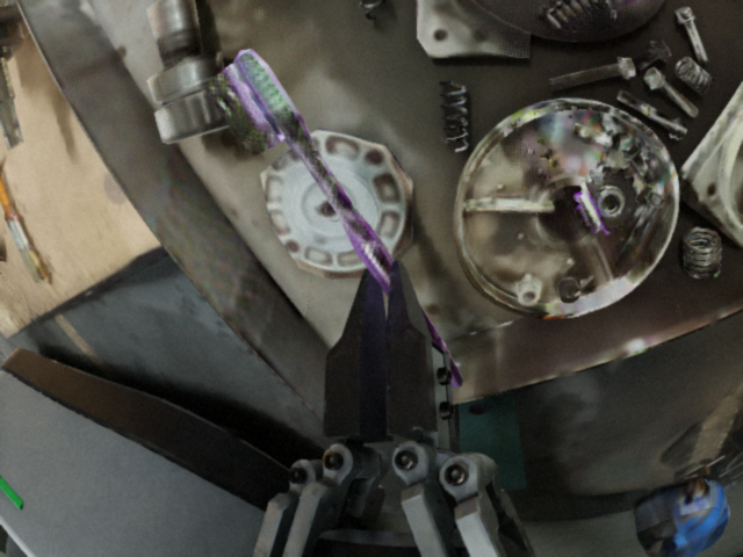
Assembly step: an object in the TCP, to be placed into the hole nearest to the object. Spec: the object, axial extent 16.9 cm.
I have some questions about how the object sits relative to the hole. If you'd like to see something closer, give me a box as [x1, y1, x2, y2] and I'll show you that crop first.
[410, 340, 530, 460]
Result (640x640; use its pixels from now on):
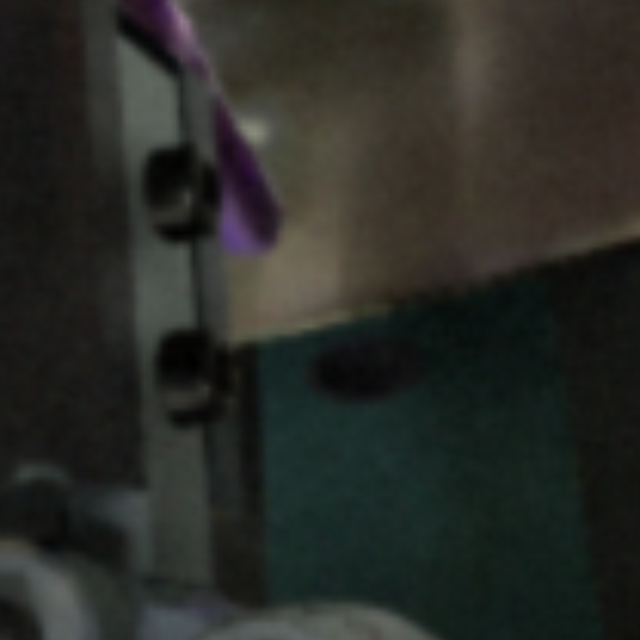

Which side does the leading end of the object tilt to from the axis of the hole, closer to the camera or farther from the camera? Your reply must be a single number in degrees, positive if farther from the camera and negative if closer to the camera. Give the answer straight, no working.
6.9
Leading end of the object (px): (256, 247)
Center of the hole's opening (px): (365, 369)
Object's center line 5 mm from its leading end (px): (240, 222)
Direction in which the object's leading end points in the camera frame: [0.47, 0.68, 0.56]
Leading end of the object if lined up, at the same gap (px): (323, 232)
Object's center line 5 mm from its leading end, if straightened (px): (245, 215)
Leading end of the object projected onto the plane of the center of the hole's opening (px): (304, 382)
